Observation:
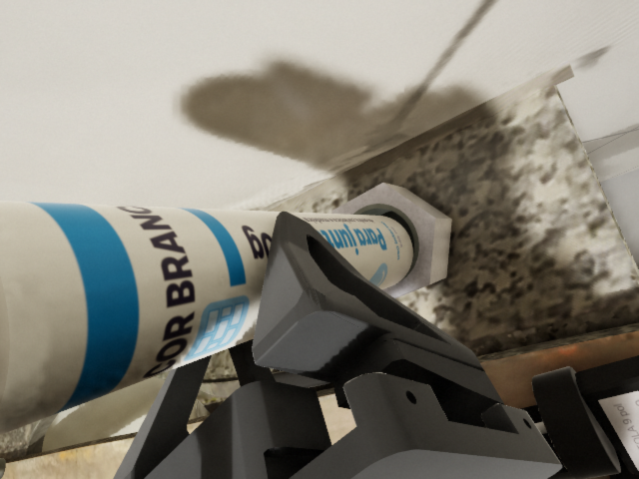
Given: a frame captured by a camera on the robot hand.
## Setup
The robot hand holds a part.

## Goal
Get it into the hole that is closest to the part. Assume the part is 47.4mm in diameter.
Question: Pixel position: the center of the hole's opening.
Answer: (377, 245)

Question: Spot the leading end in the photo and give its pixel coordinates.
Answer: (377, 252)

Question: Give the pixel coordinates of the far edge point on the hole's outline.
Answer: (344, 249)

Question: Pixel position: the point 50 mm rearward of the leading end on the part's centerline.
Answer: (343, 257)

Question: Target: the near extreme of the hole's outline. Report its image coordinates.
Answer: (414, 241)

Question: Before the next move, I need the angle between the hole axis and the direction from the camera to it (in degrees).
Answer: 22°

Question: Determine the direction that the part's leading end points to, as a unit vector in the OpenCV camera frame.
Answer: [0.49, -0.03, 0.87]

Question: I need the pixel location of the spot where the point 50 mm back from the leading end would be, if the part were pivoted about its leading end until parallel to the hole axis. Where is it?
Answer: (343, 256)

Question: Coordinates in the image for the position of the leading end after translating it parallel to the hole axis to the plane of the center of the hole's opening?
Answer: (379, 251)

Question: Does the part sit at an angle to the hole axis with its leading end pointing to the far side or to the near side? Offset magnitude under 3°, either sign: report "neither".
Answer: neither

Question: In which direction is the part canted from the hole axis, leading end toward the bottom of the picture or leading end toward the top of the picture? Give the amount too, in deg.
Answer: Up, 1°
